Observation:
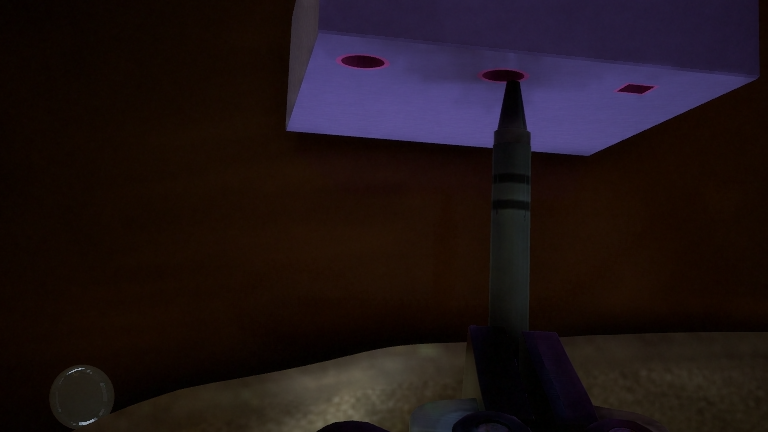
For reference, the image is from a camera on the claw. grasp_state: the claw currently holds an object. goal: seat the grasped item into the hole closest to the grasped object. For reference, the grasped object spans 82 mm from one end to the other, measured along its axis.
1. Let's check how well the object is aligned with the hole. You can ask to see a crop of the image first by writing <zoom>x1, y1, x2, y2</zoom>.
<zoom>420, 0, 620, 200</zoom>
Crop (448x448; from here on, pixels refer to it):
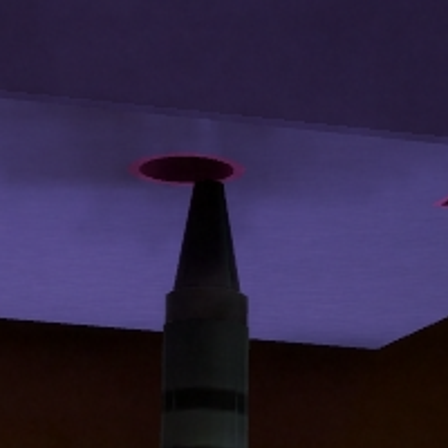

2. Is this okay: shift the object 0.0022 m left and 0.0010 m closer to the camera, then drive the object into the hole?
No. Swing the object's tail end 5 deg farther from the camera, pivoting on its leading end. Then make that move, and push it straight in.
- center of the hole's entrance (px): x=186, y=170
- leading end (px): x=209, y=179
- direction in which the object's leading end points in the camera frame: [0.05, -0.97, 0.22]
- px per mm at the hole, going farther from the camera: 3.1

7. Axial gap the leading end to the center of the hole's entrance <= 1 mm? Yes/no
yes
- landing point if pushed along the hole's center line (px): x=209, y=173
